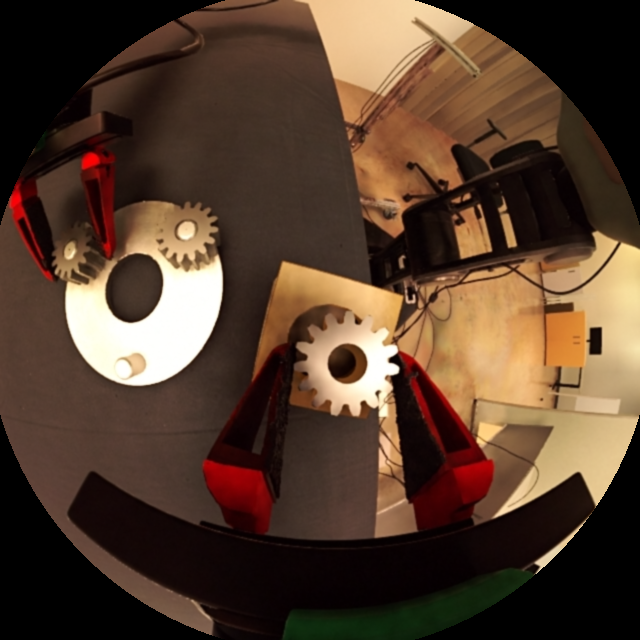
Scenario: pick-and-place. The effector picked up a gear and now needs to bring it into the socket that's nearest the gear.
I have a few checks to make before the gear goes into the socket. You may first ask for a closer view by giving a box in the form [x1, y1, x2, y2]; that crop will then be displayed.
[210, 260, 420, 470]
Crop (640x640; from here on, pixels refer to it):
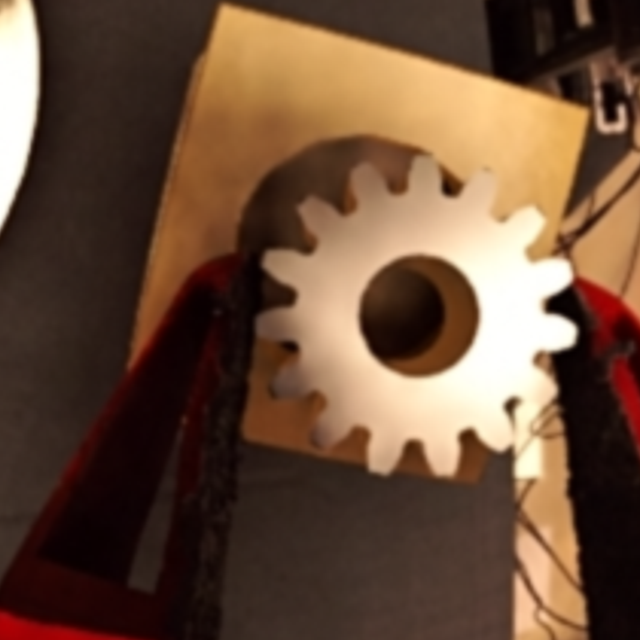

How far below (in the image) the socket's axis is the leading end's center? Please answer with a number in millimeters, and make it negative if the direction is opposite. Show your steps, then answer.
Leading end at [398, 314], socket at [361, 266]
Gap along the axis ≈ 5.4 mm
Pushed straight in, it lands at [393, 306]
Its miss has a component of 40.8 px toward the bottom of the picture
Scale that way ≈ 5.82 px/mm
Offset = 40.8 / 5.82 = 7.0 mm
=> 7.0

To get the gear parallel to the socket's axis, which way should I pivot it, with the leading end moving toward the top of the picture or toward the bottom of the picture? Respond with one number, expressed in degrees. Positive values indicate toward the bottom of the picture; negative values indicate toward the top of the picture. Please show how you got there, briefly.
Leading end at [398, 314]
20 mm back along its center line: [415, 315]
If it were straight, that would be at [423, 349]
The difference has a component of 32.6 px toward the top of the picture
At about 7.16 px/mm, that's 32.6 / 7.16 = 4.6 mm
Its rear end leans asin(4.6 / 20) = 13° that way, so its leading end points toward the bottom of the picture
=> -13

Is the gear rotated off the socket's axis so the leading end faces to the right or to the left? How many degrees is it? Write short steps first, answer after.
Leading end at [398, 314]
20 mm back along its center line: [415, 315]
If it were straight, that would be at [423, 349]
The difference has a component of 8.0 px to the left
At about 7.33 px/mm, that's 8.0 / 7.33 = 1.1 mm
Its rear end leans asin(1.1 / 20) = 3° that way, so its leading end points to the right
=> right, 3°

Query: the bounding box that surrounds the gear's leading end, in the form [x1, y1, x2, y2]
[266, 185, 523, 441]

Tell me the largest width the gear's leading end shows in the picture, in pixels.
258 px

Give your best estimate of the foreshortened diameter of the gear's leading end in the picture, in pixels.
254 px

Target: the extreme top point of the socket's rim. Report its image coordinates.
[361, 133]

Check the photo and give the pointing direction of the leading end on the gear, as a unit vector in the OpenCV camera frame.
[-0.02, 0.18, 0.98]

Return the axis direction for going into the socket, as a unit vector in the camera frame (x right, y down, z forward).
[-0.08, -0.05, 1.00]

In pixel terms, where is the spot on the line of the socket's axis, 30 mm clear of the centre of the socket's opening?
[388, 307]
